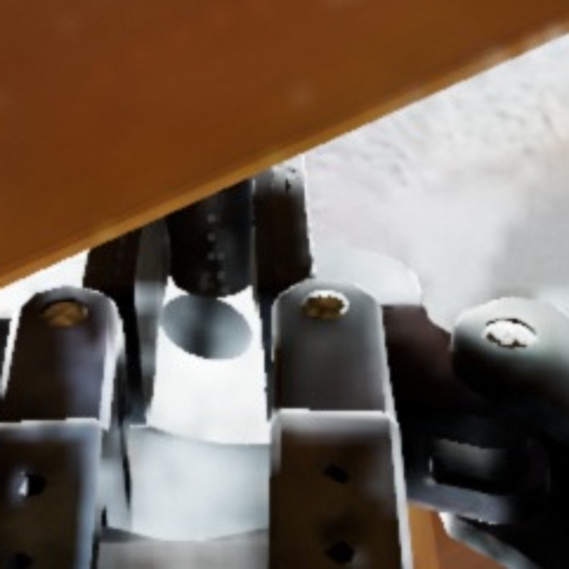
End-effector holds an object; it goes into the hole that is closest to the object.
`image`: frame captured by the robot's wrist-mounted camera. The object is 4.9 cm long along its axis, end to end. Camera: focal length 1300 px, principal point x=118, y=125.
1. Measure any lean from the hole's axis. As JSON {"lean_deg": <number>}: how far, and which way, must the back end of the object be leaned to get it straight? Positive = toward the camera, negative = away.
{"lean_deg": 3}

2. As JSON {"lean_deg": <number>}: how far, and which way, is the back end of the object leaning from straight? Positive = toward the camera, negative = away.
{"lean_deg": -3}

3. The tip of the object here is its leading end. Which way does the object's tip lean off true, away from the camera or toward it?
Toward

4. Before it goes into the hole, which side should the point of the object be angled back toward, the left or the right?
It should be angled back toward the left.

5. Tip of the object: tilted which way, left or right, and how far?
15° to the right

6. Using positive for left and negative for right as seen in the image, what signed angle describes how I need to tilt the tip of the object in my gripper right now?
15°
